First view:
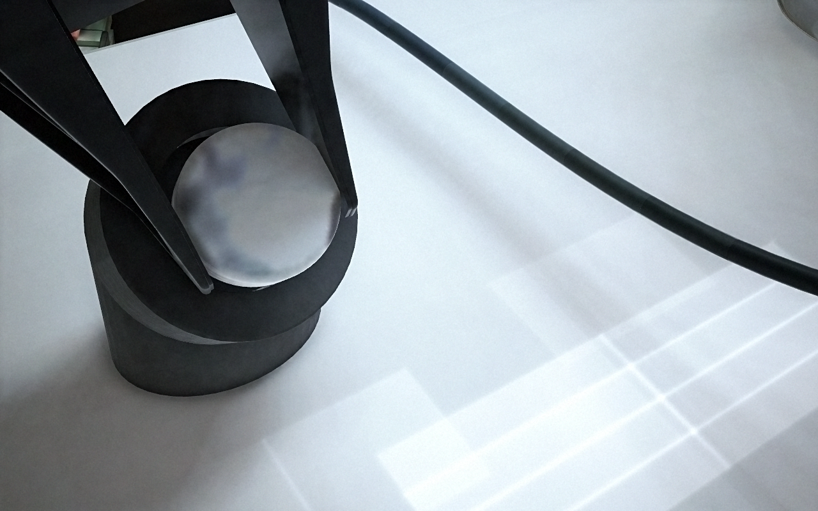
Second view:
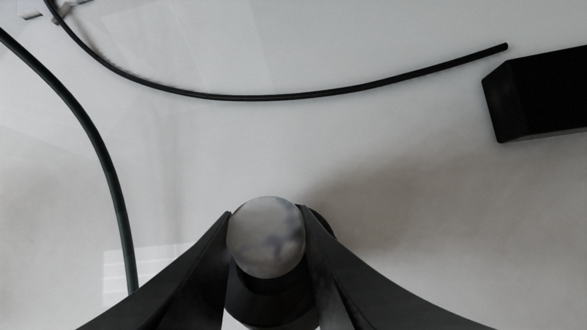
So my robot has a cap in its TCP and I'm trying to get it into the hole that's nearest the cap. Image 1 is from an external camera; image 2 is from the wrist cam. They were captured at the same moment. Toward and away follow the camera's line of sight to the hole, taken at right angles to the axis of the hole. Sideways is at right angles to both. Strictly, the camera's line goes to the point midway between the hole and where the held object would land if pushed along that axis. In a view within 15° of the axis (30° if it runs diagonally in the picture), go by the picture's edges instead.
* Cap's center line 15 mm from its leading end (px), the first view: (259, 203)
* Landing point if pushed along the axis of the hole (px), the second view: (274, 249)
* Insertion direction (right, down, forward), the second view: [0.25, 0.74, 0.63]
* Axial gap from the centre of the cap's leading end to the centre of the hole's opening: 8.8 mm
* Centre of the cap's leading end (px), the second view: (269, 241)

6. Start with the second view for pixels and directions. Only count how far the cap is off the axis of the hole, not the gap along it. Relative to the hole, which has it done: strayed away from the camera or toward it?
away
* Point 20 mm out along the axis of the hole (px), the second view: (262, 233)
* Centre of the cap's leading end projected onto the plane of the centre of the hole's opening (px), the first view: (241, 215)
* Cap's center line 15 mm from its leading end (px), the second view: (266, 227)
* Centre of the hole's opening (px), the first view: (238, 208)

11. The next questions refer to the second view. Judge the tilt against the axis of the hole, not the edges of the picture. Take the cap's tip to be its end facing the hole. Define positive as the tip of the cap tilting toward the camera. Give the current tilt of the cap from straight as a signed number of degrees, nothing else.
-8
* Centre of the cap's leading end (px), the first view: (251, 210)
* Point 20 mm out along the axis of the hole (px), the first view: (262, 196)

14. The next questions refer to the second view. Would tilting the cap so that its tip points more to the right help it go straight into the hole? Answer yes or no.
yes
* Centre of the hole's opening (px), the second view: (274, 252)
